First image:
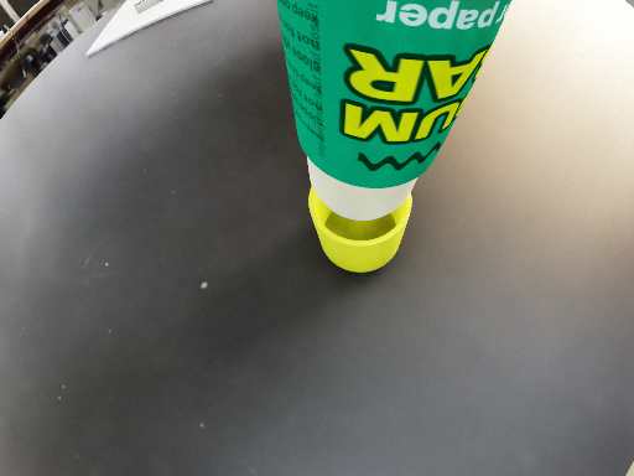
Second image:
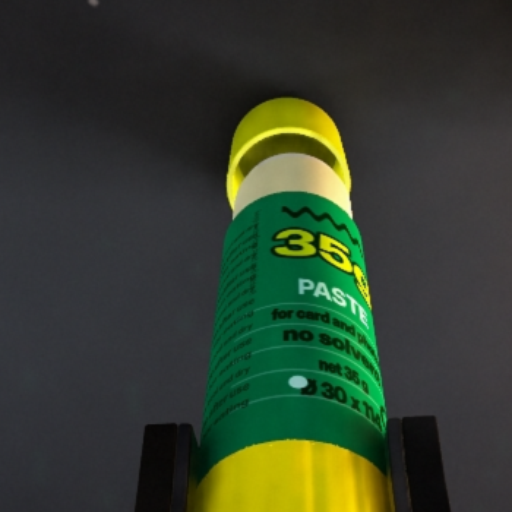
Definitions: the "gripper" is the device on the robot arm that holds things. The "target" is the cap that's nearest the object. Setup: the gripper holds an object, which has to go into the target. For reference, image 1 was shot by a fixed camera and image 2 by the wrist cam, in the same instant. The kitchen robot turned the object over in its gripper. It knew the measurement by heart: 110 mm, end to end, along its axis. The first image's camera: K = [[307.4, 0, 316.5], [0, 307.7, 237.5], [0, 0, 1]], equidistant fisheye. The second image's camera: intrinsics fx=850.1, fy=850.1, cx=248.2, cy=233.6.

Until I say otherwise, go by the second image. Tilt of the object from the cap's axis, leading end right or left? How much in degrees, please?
1° right
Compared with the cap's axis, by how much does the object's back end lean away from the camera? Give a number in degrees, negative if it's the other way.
+7
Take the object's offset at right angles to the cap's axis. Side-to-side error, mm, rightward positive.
0.7 mm
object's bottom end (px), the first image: [360, 179]
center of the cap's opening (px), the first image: [360, 196]
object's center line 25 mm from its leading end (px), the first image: [370, 120]
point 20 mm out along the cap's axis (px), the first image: [359, 155]
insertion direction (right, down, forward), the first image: [0.13, 0.38, 0.92]
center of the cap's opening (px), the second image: [288, 186]
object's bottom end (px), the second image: [291, 198]
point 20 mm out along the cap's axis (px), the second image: [290, 218]
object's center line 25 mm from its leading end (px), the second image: [292, 255]
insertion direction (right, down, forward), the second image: [0.02, -0.41, 0.91]
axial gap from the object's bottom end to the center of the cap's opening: 8.6 mm
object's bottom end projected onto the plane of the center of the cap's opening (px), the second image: [291, 185]
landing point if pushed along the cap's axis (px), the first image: [360, 194]
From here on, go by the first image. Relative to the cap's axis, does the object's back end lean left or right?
right
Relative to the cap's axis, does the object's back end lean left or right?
right
